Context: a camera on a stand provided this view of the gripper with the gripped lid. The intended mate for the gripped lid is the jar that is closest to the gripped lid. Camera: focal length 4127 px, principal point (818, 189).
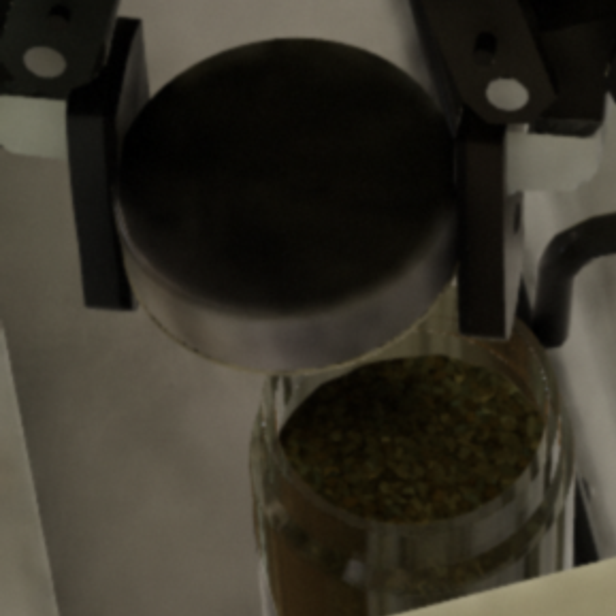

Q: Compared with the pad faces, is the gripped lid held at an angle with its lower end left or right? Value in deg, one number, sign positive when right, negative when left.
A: 1.7
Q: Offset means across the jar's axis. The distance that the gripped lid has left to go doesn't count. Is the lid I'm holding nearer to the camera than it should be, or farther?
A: It's farther than it should be.
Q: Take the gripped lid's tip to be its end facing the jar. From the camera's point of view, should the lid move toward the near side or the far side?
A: Toward the near side.
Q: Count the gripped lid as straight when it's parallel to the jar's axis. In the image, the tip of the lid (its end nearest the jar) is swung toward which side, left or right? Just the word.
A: right
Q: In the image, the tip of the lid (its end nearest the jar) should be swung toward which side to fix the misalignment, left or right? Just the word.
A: left
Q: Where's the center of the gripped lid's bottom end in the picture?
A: (295, 231)
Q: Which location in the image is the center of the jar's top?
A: (410, 404)
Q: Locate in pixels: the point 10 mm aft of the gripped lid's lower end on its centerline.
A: (286, 189)
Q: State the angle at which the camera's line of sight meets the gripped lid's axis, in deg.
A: 34.1
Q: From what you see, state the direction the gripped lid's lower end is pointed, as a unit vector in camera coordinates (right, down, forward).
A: [0.01, 0.56, 0.83]
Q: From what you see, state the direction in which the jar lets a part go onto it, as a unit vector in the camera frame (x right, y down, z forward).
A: [-0.06, 0.56, 0.83]
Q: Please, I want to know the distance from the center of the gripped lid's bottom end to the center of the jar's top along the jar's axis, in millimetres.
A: 21.1
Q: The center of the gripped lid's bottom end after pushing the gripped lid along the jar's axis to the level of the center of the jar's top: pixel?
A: (303, 315)
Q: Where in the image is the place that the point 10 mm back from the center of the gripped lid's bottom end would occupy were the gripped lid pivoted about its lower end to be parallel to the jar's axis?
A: (292, 189)
